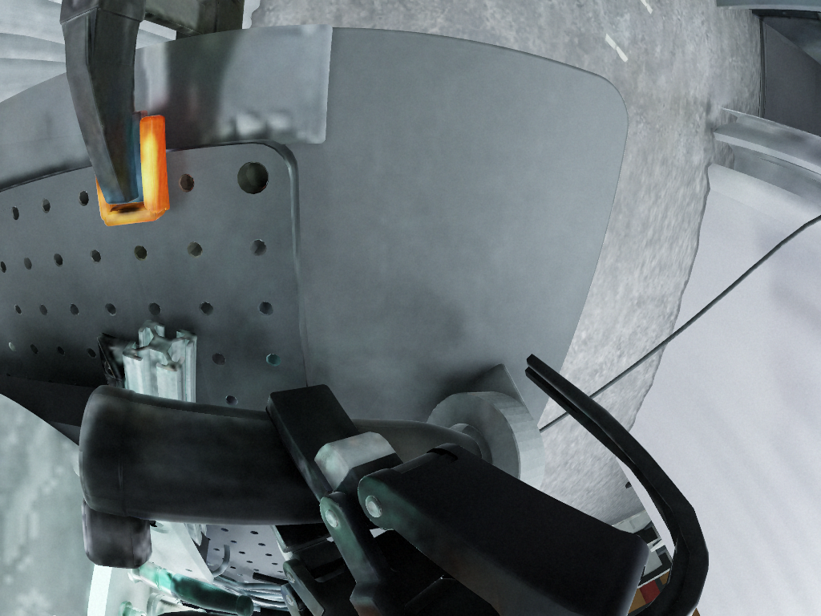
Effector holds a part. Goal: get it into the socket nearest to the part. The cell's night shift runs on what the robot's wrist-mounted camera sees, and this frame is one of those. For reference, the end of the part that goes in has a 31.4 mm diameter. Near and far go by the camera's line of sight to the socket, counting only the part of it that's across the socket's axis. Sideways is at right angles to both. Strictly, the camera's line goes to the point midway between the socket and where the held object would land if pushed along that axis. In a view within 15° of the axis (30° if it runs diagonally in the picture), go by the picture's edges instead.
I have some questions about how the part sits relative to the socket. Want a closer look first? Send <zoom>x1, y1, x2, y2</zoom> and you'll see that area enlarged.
<zoom>180, 196, 600, 616</zoom>
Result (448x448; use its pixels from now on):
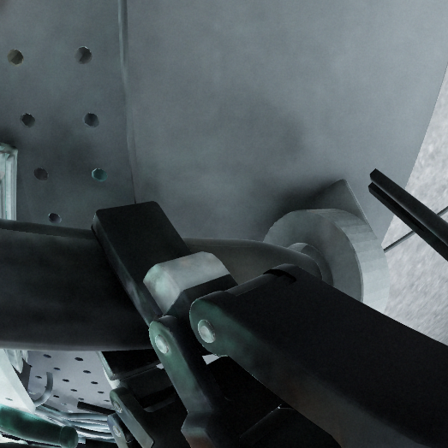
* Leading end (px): (304, 282)
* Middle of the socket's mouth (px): (302, 283)
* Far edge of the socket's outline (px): (275, 288)
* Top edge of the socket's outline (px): (294, 243)
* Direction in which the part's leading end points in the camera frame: [0.81, 0.19, 0.55]
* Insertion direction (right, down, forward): [0.81, 0.13, 0.58]
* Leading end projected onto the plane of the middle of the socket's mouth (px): (306, 281)
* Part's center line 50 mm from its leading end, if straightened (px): (204, 298)
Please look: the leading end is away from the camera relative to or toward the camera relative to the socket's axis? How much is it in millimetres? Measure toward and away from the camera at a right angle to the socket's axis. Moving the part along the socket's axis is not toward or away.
Toward, 3 mm
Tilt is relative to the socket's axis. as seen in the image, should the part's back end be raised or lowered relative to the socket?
it should be lowered.
